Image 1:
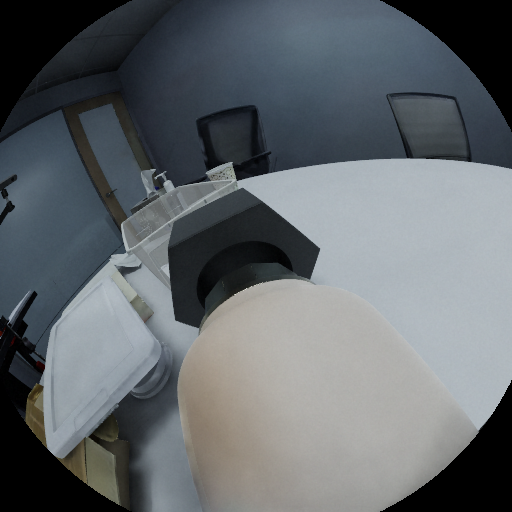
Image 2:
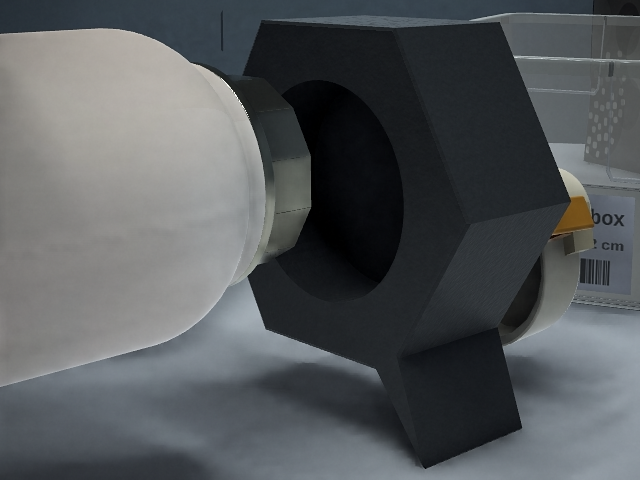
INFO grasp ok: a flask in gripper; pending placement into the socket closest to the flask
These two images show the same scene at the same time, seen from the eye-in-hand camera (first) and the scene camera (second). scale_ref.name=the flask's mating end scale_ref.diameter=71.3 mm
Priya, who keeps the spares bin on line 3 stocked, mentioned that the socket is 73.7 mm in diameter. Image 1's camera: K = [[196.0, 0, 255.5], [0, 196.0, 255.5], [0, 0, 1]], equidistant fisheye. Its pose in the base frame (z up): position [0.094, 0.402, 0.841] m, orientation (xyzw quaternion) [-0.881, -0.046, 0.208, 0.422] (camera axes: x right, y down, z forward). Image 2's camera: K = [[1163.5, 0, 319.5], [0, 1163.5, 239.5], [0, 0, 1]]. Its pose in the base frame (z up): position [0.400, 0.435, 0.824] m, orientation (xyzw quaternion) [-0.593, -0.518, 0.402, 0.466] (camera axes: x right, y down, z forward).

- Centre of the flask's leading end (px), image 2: (249, 168)
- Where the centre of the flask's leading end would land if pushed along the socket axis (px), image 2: (324, 157)

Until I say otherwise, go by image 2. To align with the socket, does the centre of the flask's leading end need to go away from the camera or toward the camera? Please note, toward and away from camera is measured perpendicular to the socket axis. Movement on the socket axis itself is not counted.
Away

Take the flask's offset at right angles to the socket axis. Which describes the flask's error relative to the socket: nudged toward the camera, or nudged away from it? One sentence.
It's nudged toward the camera.
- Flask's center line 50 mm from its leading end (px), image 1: (291, 382)
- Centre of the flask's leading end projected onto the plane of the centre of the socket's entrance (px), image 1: (242, 275)
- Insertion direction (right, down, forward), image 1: [-0.30, -0.48, 0.83]
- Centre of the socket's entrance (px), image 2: (323, 192)
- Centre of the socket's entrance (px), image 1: (247, 287)
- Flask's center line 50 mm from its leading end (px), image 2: (110, 191)
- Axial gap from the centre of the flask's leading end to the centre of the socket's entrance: 31.2 mm
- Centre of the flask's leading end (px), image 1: (255, 305)
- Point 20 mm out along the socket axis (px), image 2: (276, 201)

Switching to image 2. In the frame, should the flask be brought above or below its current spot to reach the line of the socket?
Below
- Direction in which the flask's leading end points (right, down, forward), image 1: [-0.30, -0.48, 0.82]
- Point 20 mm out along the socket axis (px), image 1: (255, 305)
